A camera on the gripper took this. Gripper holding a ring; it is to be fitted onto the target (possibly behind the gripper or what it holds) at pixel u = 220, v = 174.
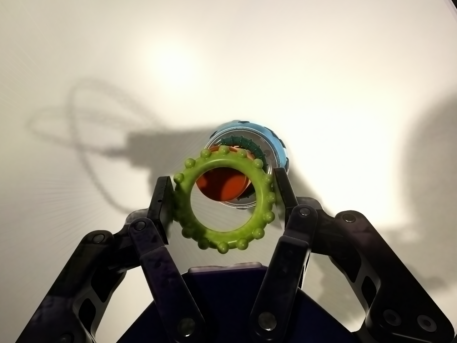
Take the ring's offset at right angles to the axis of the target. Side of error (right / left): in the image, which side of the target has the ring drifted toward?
Right

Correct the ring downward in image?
No

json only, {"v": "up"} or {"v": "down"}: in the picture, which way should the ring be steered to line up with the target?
{"v": "up"}

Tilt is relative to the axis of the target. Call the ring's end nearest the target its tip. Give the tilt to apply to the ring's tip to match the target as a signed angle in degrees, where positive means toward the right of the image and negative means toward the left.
+10°

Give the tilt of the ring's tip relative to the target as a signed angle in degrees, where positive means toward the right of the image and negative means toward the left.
-10°

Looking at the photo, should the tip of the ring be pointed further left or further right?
It should be pointed further right.

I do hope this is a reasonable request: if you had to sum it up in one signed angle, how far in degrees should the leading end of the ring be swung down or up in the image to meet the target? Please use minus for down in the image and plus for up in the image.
+18°
